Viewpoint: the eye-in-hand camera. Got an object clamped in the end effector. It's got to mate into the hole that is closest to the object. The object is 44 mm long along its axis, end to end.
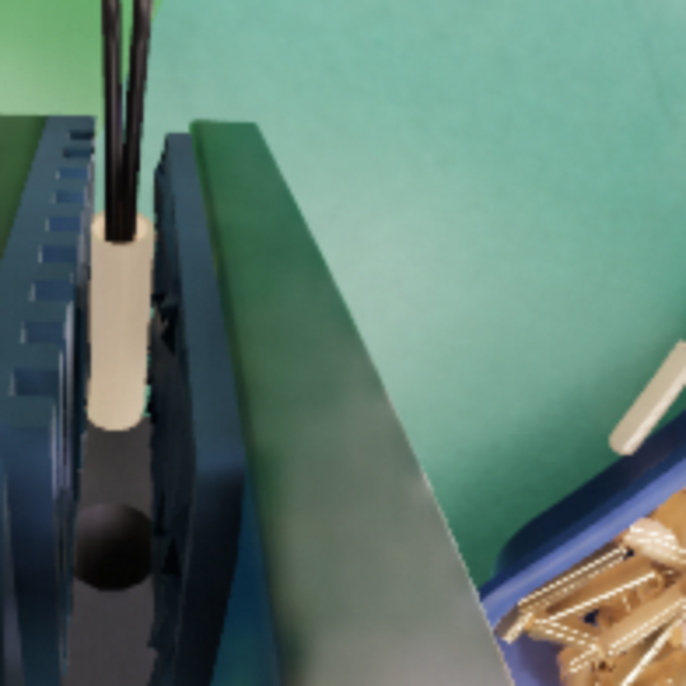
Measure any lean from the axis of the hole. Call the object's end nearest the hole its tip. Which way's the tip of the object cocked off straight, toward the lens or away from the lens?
Toward
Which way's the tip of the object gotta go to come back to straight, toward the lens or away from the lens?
Away
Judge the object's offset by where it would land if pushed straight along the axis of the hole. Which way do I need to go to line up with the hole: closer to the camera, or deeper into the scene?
Closer to the camera.
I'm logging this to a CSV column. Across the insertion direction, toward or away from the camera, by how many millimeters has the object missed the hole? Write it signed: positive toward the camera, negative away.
-4.4
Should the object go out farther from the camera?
No
